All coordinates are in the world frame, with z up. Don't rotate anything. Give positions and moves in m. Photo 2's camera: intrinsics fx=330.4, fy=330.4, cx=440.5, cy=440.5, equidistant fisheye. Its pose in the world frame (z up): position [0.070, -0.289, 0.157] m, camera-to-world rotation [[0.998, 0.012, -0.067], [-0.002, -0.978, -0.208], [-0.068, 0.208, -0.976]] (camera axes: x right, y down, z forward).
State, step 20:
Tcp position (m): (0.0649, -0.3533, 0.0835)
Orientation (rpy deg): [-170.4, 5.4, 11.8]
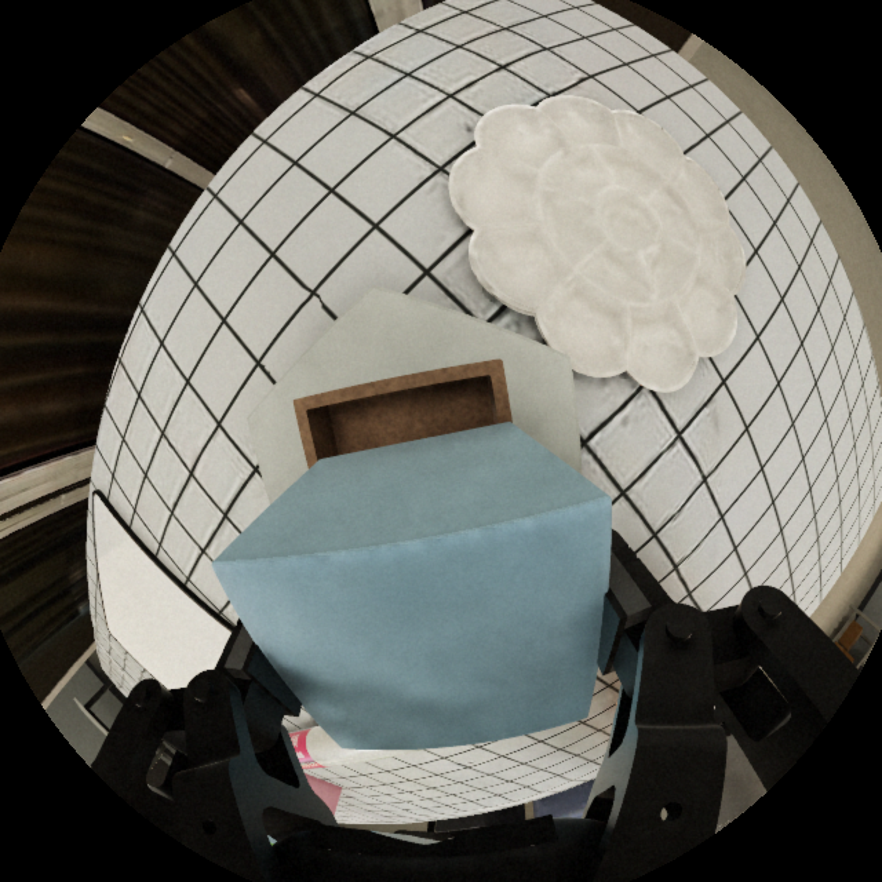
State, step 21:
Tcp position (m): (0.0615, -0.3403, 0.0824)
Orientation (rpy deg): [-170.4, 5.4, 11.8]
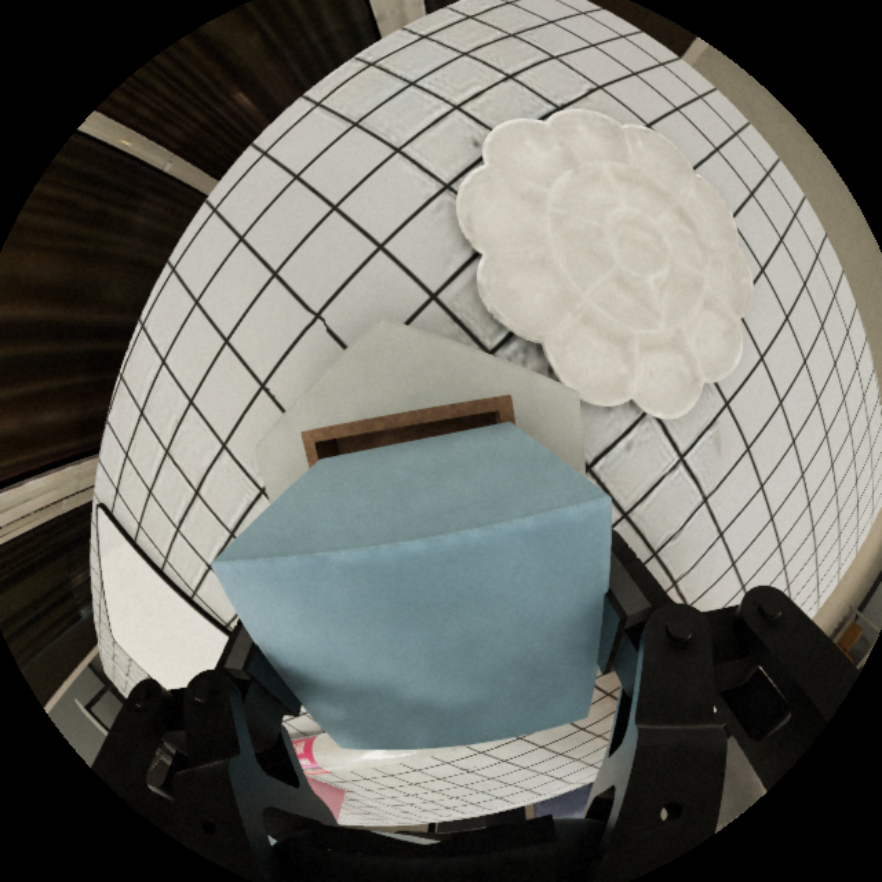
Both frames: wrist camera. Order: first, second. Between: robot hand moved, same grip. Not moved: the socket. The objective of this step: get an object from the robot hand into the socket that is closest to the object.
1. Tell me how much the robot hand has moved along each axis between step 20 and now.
(-0.0034, 0.0130, -0.0011)
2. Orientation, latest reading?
[-170.4, 5.4, 11.8]
